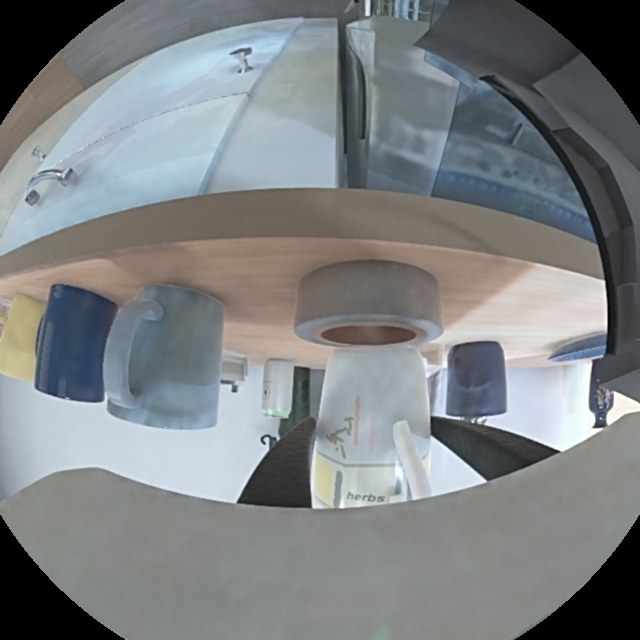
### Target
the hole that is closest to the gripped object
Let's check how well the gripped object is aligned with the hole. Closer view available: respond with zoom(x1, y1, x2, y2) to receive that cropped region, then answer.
zoom(260, 250, 590, 580)
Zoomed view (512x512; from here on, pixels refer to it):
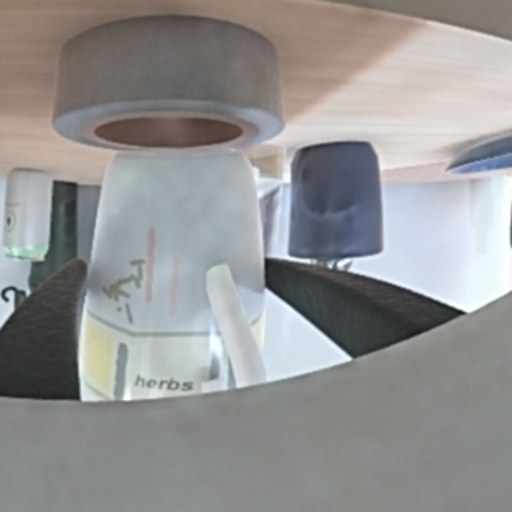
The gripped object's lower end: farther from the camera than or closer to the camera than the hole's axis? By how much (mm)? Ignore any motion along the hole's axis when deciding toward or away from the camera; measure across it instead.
Hard to tell from this view: probably between 17.0 mm closer and 4.0 mm closer. I'd look again from closer, or from another side.
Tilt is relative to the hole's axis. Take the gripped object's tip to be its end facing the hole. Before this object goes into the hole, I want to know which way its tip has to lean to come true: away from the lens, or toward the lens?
Away from the lens
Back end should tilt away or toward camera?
toward
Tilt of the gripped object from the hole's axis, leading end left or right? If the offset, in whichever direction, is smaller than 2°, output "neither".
neither
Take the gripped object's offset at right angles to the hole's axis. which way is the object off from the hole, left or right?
right
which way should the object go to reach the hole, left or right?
left
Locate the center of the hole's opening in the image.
[168, 135]
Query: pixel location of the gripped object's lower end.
[179, 152]
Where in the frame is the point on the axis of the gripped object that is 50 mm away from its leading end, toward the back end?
[176, 284]
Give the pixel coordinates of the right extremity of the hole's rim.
[242, 134]
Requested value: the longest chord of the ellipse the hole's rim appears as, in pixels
149 px
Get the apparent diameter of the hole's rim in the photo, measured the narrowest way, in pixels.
32 px
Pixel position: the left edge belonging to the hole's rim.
[95, 134]
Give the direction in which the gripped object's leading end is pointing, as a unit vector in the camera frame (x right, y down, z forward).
[0.00, -1.00, 0.07]
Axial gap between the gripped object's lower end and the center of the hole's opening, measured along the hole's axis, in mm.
7.7 mm
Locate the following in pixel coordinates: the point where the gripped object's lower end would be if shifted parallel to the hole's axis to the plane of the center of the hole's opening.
[179, 130]
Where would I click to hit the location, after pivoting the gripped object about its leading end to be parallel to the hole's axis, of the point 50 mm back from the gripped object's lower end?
[175, 292]
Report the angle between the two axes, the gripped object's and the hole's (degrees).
11.9°
